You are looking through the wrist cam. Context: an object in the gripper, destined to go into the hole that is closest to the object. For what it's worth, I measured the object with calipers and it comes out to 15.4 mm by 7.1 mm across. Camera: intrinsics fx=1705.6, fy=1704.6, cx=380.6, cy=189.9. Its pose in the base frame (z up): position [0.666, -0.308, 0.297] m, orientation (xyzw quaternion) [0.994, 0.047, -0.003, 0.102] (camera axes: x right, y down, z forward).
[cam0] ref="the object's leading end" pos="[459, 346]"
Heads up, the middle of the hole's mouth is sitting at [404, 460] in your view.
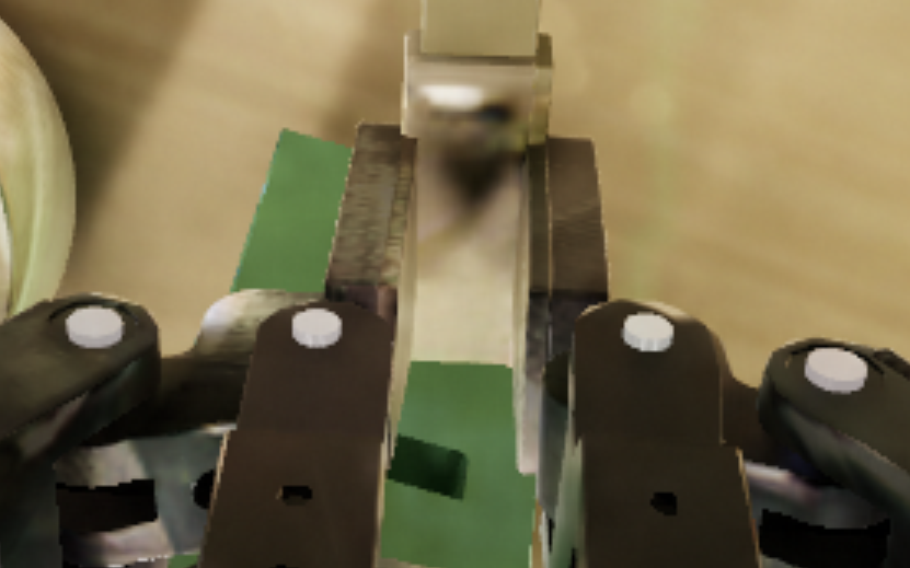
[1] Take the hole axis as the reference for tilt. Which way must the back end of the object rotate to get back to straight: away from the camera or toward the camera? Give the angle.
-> Away from the camera, 4°

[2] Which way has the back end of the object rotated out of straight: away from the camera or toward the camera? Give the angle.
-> Toward the camera, 4°

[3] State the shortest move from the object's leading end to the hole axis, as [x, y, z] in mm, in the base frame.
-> [-0.8, 0.9, -1.4]

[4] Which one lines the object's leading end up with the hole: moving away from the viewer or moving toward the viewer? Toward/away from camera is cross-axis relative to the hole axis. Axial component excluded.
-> Away

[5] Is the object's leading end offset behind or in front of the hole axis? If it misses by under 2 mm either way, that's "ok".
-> ok

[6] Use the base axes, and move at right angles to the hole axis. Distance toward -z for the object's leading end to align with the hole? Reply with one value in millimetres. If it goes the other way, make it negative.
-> 1.4

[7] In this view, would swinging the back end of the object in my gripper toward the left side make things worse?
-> Yes

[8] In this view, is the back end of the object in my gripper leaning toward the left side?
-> Yes

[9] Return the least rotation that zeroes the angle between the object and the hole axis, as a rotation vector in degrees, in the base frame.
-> [-1, 6, -12]

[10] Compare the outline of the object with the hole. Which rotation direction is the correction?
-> Clockwise

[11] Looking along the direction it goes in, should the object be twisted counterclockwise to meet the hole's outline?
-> No.

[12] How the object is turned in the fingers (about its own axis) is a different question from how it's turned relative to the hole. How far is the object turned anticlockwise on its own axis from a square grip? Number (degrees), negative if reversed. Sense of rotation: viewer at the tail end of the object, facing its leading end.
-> 2

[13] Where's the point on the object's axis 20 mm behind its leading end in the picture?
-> [467, 220]

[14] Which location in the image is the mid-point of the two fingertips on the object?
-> [469, 196]

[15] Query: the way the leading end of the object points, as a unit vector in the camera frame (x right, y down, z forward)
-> [-0.02, 0.77, 0.64]

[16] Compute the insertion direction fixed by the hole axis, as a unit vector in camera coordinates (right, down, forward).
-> [-0.24, 0.75, 0.61]

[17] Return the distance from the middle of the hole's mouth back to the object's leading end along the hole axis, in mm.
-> 23.2

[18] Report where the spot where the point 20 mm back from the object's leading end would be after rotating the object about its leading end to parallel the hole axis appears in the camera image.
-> [507, 223]
